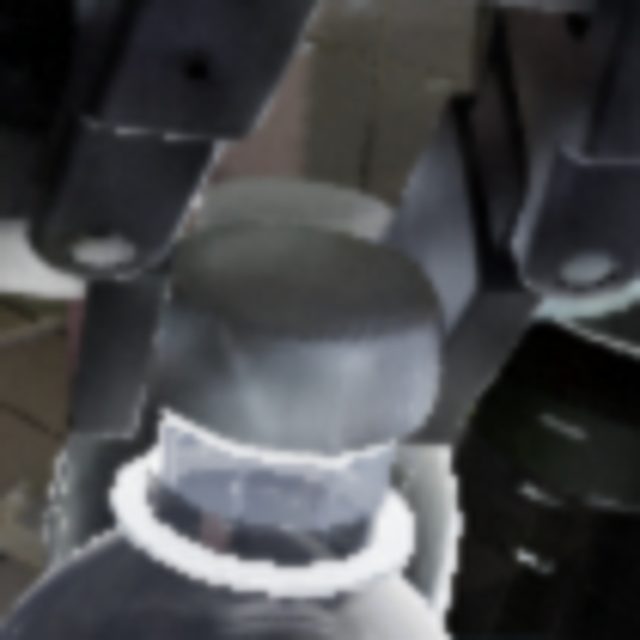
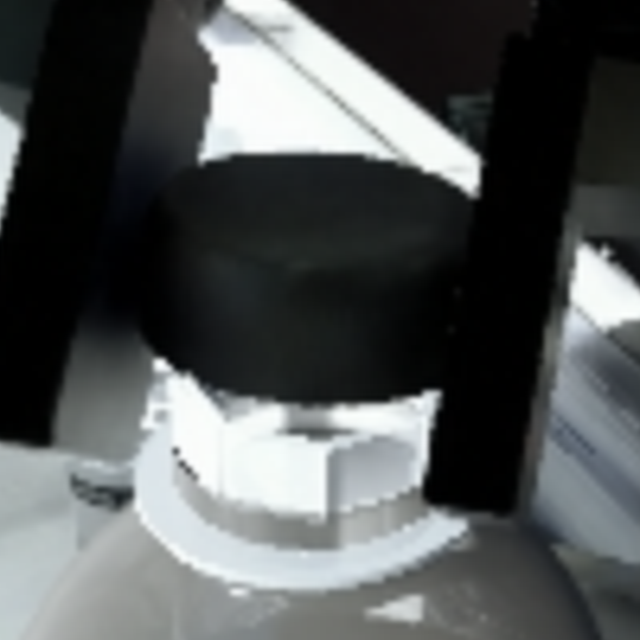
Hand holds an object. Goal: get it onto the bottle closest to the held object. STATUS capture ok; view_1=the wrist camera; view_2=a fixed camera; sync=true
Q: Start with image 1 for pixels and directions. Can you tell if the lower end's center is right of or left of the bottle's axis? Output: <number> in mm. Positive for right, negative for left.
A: 0.1
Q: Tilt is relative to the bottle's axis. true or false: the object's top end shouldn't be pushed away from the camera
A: false
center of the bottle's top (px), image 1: (279, 413)
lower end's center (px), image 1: (285, 378)
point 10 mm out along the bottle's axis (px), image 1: (293, 320)
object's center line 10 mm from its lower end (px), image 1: (298, 287)
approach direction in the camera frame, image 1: [-0.07, 0.92, 0.38]
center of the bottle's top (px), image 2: (318, 367)
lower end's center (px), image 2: (319, 326)
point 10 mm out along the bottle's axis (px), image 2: (317, 269)
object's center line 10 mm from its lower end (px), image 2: (325, 221)
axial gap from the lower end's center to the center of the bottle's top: 4.0 mm
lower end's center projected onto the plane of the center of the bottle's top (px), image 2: (320, 364)
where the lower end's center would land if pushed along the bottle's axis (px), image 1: (280, 415)
